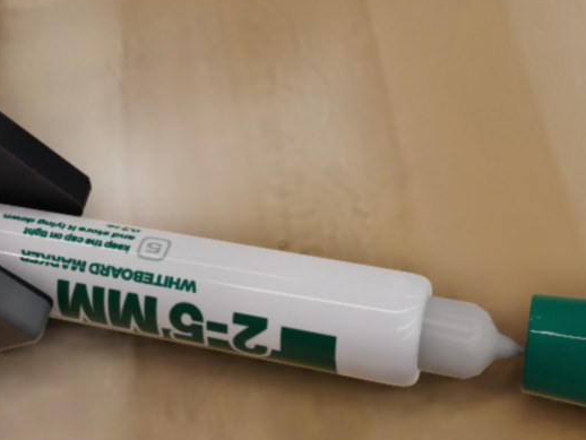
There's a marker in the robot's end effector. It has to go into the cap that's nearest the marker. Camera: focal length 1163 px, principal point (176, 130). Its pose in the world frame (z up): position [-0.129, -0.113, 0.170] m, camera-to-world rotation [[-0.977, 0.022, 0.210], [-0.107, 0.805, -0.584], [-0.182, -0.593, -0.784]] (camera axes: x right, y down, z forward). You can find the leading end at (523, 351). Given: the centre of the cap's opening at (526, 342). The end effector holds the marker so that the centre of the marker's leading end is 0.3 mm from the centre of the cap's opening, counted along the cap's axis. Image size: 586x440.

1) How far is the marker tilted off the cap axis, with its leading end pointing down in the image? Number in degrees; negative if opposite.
1

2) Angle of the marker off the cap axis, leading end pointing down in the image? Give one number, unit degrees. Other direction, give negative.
1

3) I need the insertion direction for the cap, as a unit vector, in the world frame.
[-0.99, 0.16, 0.00]

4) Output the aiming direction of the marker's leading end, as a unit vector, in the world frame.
[-0.98, 0.18, -0.01]

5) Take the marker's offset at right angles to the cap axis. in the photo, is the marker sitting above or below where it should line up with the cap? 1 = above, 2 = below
2

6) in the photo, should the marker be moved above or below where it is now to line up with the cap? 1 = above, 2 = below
1
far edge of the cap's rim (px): (526, 342)
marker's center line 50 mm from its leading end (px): (210, 293)
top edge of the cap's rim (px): (531, 297)
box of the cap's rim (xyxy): [521, 297, 531, 386]
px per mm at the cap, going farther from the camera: 0.0
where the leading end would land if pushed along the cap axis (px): (525, 351)
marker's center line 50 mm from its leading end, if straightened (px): (208, 300)
